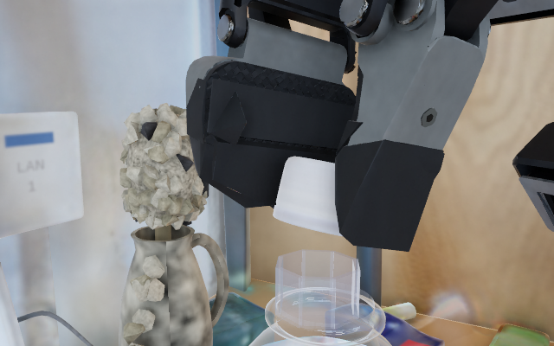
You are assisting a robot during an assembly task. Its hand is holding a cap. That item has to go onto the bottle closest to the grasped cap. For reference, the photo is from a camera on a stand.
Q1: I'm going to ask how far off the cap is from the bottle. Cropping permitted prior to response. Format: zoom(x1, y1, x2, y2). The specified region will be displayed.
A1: zoom(260, 150, 430, 320)
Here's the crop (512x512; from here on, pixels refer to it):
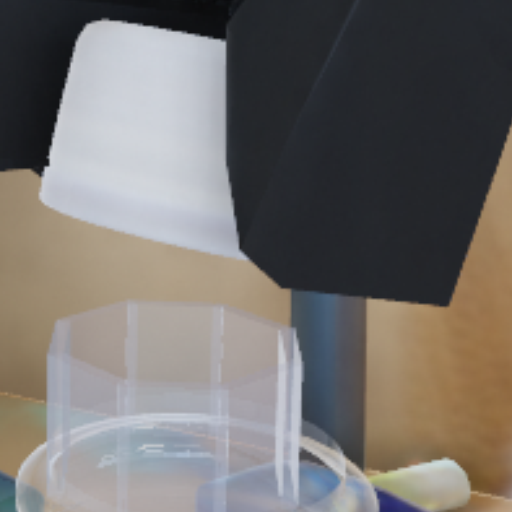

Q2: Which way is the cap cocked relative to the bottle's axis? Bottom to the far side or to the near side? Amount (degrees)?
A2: 10° to the near side

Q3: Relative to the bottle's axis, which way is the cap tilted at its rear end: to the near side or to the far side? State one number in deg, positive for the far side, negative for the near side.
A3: +10

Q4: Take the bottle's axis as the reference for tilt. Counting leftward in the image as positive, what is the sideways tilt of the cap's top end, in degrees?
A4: -11°

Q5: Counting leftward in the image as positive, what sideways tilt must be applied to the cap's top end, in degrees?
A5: 11°

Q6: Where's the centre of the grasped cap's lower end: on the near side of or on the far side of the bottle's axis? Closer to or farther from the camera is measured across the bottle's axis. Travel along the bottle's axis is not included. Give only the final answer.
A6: Far side

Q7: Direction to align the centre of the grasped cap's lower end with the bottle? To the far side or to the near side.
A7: Near side

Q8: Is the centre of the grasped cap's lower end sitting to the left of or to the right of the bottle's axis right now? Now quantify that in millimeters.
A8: 1.8 mm right

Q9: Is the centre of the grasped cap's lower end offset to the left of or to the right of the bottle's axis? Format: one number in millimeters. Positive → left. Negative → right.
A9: -1.8
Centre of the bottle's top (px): (173, 341)
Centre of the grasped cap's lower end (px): (195, 232)
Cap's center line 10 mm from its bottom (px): (218, 127)
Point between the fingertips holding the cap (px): (189, 243)
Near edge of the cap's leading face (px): (202, 252)
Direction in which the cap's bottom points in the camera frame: [-0.21, 0.98, 0.01]
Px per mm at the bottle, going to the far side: 3.8
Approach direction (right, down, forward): [-0.01, 0.99, 0.17]
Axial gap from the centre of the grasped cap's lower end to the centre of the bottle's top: 9.9 mm
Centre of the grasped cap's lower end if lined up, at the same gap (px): (176, 237)
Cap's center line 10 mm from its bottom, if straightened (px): (198, 127)
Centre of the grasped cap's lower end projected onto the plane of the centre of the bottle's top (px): (193, 335)
